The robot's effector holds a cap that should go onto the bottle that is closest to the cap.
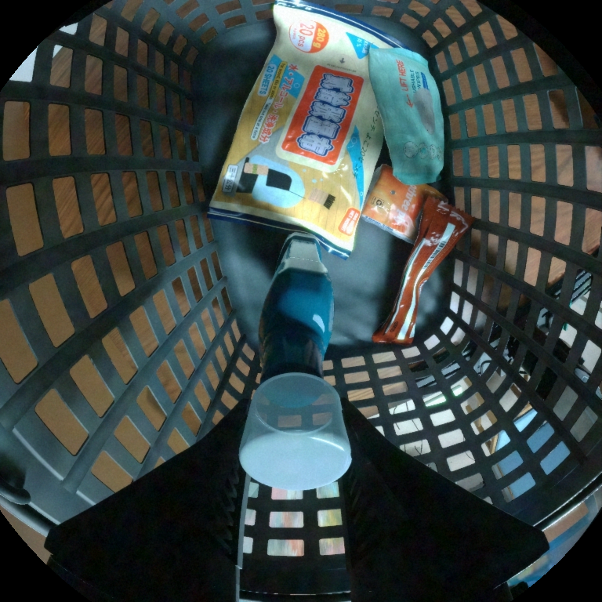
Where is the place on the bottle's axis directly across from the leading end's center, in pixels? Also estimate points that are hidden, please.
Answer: [291, 406]
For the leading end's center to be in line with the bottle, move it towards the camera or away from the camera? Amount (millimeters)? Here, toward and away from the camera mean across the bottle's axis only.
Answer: 0 mm
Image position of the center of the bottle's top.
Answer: [291, 389]
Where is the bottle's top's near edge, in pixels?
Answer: [292, 364]
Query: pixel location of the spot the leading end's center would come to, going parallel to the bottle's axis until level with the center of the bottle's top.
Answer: [296, 389]
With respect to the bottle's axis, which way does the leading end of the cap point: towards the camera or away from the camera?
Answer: away
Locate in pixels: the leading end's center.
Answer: [296, 407]
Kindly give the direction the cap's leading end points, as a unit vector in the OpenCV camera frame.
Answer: [0.00, -0.32, 0.95]
